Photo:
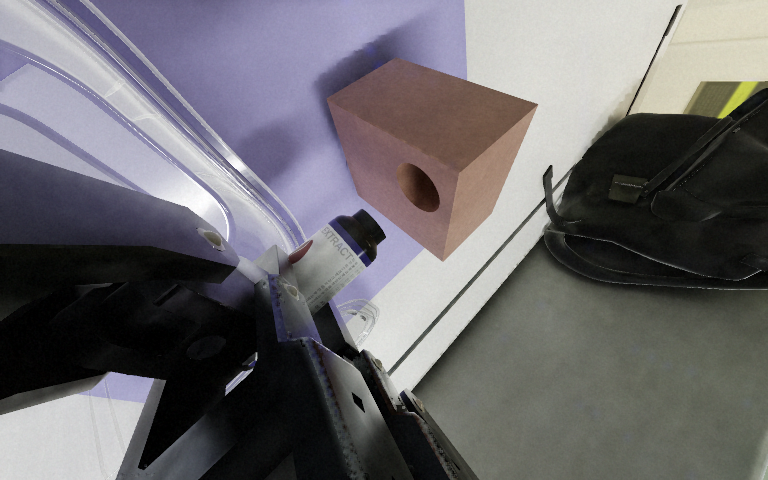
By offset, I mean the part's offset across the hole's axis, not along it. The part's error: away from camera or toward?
Toward the camera.

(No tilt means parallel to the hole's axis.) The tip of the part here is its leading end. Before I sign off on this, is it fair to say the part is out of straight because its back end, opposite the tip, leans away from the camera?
Yes

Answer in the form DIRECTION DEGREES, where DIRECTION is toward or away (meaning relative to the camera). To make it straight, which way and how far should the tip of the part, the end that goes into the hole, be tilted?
away 6

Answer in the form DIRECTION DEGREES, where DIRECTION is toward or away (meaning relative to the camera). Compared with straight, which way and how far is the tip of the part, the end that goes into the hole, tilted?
toward 6
